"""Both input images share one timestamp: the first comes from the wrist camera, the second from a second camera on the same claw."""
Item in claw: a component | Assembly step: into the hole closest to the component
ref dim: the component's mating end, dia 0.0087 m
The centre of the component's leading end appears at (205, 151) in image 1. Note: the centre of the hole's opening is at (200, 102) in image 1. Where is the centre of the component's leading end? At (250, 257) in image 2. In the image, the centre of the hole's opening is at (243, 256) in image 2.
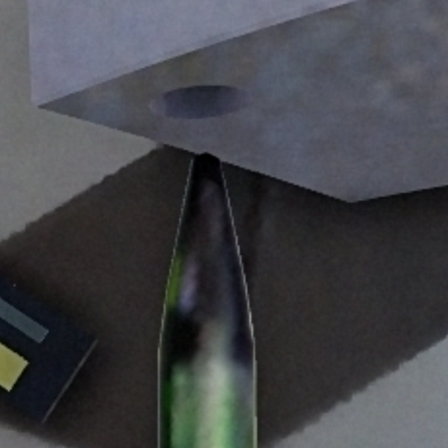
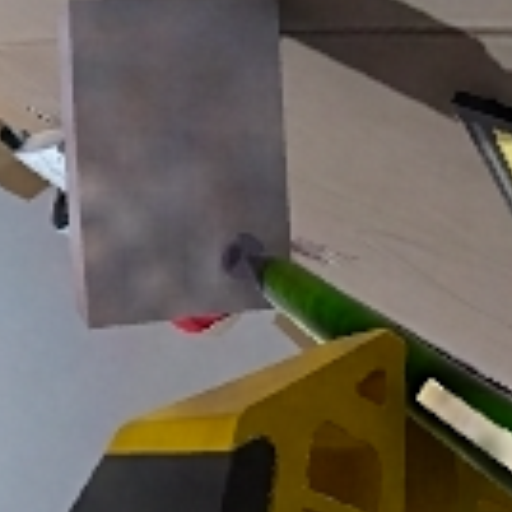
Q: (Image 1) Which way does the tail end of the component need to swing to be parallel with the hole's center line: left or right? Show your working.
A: Leading end at (205, 151)
30 mm back along its center line: (207, 439)
If it were straight, that would be at (229, 439)
The difference has a component of 20.9 px left
At about 10.03 px/mm, that's 20.9 / 10.03 = 2.1 mm
Its tail end leans asin(2.1 / 30) = 4° that way, so its leading end points right
So: right

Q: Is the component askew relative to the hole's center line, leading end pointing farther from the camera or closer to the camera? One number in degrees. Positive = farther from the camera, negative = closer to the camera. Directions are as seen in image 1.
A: 6
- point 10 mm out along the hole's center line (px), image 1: (208, 193)
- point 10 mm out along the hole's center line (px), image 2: (256, 261)
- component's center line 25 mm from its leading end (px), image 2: (289, 286)
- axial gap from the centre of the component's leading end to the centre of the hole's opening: 5.3 mm
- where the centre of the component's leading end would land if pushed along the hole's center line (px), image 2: (243, 255)
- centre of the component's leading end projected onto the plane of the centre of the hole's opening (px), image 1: (201, 103)

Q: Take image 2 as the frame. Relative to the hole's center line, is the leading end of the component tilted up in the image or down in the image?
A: up
